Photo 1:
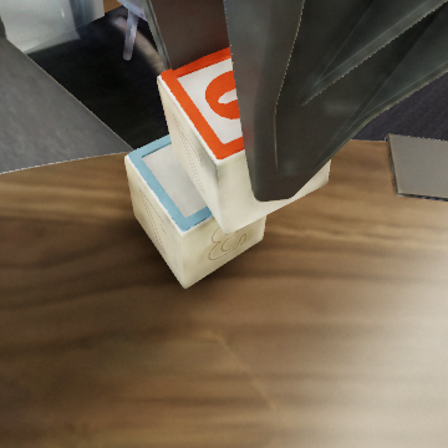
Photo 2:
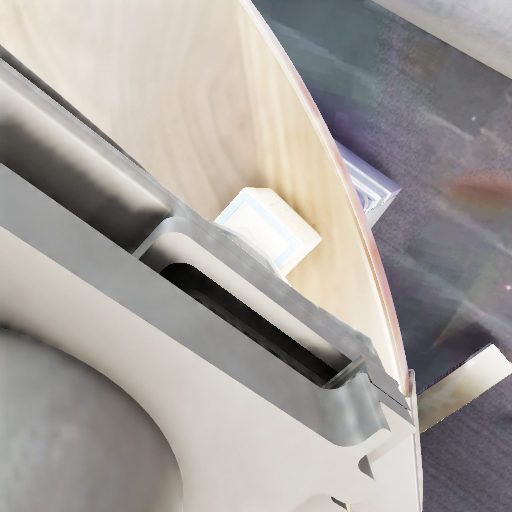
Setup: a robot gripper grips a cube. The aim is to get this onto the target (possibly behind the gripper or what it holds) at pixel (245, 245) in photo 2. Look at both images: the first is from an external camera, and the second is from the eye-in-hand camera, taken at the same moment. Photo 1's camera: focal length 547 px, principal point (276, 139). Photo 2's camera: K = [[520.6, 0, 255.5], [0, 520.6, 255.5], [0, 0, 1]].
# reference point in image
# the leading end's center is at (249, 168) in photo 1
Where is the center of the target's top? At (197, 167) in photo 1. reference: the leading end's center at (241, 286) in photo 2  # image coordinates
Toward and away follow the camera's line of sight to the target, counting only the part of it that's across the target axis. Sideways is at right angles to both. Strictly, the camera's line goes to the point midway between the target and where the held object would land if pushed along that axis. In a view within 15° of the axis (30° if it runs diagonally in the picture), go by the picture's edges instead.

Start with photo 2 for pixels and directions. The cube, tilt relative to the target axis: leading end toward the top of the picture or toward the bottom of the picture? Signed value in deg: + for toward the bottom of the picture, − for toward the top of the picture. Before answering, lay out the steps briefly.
Leading end at (241, 286)
10 mm back along its center line: (229, 289)
If it were straight, that would be at (230, 293)
The difference has a component of 3.4 px toward the top of the picture
At about 3.08 px/mm, that's 3.4 / 3.08 = 1.1 mm
Its tail end leans asin(1.1 / 10) = 6° that way, so its leading end points toward the bottom of the picture
Final answer: 6
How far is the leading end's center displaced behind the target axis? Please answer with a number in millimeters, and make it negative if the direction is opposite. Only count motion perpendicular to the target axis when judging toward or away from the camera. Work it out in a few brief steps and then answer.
Photo 2: leading end at (241, 286), target at (245, 245)
Photo 1: leading end at (249, 168), target at (197, 167)
Let g be the gap along the axis, d the offset away from photo 2's camera, and s the offset downward in photo 2
s ≈ 12.0 mm
In photo 2 it looks 6.4 mm out along the axis: 0.37 g + 0.92 d - 0.08 s = 6.4
In photo 1 it looks 0.6 mm out along the axis: 0.62 g - 0.75 d + 0.23 s = 0.6
Solving: g = 4.2 mm, d = 6.3 mm
Final answer: 6.3
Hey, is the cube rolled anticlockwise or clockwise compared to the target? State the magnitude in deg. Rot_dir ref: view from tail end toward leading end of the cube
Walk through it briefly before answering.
Across its leading end, its midline runs from (216, 251) to (267, 322)
Matched to the target, that would run from (213, 254) to (270, 319)
So it's rolled about 6° clockwise
Final answer: 6 degrees clockwise
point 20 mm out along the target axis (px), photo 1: (201, 115)
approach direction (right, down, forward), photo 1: [-0.15, 0.65, 0.74]
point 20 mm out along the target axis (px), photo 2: (222, 254)
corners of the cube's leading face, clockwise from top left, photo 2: (187, 277), (247, 225), (300, 296), (236, 346)
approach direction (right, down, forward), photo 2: [0.33, -0.16, 0.93]
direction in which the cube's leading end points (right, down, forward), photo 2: [0.37, -0.06, 0.93]
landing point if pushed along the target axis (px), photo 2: (245, 283)
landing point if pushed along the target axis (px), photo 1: (248, 177)
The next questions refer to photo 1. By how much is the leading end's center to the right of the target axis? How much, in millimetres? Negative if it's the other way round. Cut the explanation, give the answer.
13.5
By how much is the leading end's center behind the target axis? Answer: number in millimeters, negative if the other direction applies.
-1.4
